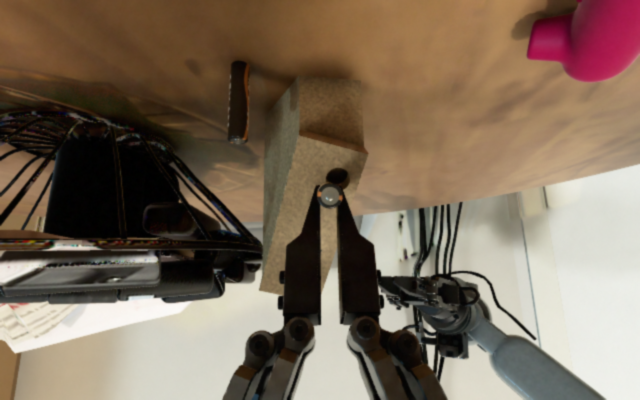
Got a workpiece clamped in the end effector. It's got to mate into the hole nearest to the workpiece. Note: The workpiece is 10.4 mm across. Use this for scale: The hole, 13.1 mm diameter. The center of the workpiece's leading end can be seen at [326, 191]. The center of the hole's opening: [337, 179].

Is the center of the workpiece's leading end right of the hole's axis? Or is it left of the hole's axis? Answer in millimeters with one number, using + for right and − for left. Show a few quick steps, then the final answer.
Leading end at [326, 191], hole at [337, 179]
Gap along the axis ≈ 2.9 mm
Pushed straight in, it lands at [326, 190]
Its miss has a component of 13.2 px left
Scale that way ≈ 1.85 px/mm
Offset = 13.2 / 1.85 = 7.1 mm
So: -7.1
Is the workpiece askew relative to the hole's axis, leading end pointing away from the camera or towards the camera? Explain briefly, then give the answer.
Leading end at [326, 191]
30 mm back along its center line: [328, 194]
If it were straight, that would be at [329, 214]
The difference has a component of 18.7 px towards the camera
At about 2.07 px/mm, that's 18.7 / 2.07 = 9.0 mm
Its tail end leans asin(9.0 / 30) = 17° that way, so its leading end points away from the camera
So: Away
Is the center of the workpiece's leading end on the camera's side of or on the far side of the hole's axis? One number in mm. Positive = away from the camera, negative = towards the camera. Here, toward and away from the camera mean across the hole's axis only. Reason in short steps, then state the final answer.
Leading end at [326, 191], hole at [337, 179]
Gap along the axis ≈ 2.9 mm
Pushed straight in, it lands at [326, 190]
Its miss has a component of 8.0 px away from the camera
Scale that way ≈ 1.75 px/mm
Offset = 8.0 / 1.75 = 4.6 mm
So: 4.6
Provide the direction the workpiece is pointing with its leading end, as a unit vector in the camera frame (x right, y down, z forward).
[-0.01, -0.06, 1.00]
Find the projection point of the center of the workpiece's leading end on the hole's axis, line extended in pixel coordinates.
[338, 181]
